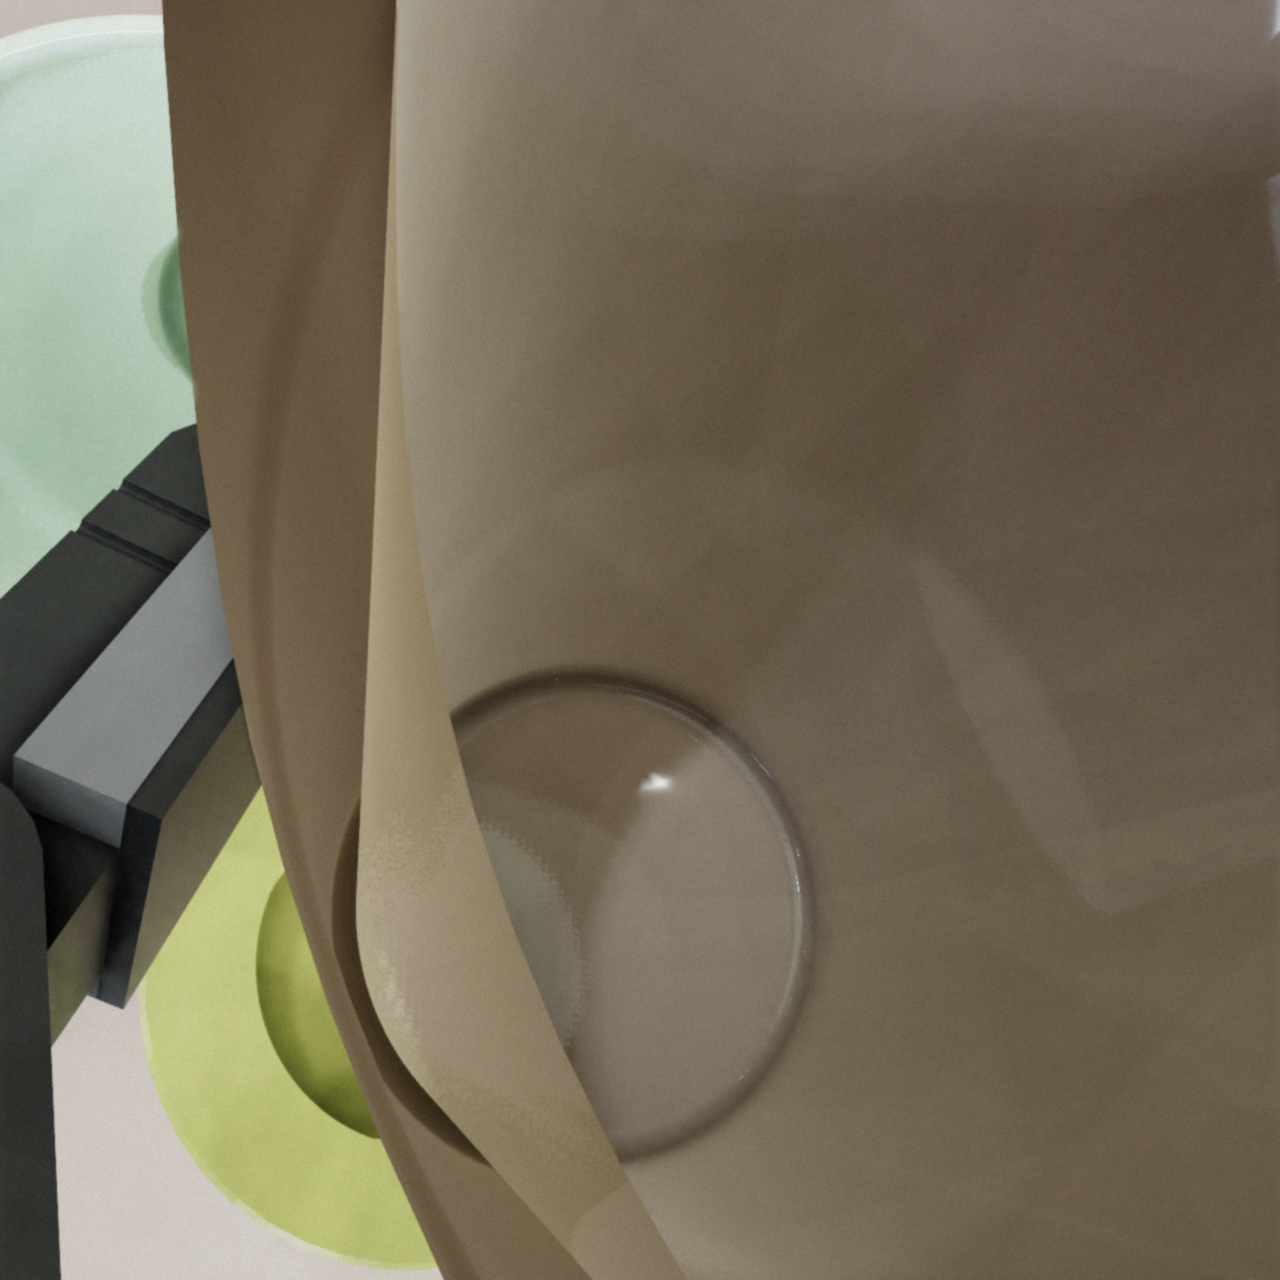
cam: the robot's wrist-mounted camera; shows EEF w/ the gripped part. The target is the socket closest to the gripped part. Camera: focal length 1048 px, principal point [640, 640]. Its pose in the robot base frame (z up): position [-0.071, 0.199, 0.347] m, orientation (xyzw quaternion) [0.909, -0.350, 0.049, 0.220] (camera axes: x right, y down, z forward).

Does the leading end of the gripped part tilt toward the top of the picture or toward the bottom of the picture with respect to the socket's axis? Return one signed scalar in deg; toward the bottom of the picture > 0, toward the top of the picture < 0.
-2
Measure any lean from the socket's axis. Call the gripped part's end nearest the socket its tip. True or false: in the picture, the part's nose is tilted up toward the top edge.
True
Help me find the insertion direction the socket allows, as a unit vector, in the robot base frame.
[-0.58, -0.38, -0.73]
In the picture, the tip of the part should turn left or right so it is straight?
left
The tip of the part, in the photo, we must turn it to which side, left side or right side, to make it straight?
left
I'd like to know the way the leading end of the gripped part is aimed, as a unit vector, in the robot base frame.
[-0.52, -0.41, -0.75]
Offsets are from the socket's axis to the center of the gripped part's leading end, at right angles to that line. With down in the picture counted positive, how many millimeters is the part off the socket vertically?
4.6 mm
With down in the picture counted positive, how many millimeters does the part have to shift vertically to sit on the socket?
-4.6 mm
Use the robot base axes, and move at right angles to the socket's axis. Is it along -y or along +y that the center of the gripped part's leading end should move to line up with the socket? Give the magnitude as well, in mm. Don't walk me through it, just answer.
+y, 0.3 mm
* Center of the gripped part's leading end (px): [593, 902]
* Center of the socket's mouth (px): [447, 948]
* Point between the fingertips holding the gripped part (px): [839, 699]
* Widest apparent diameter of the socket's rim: 377 px
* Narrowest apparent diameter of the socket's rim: 356 px
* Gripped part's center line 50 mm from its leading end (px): [756, 832]
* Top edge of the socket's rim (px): [459, 773]
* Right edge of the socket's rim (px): [615, 956]
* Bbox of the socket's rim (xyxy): [255, 772, 614, 1147]
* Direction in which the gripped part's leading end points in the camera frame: [-0.32, 0.34, 0.88]
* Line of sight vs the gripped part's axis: 18°
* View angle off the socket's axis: 14°
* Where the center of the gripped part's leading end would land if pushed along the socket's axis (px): [435, 971]
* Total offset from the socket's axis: 5.1 mm
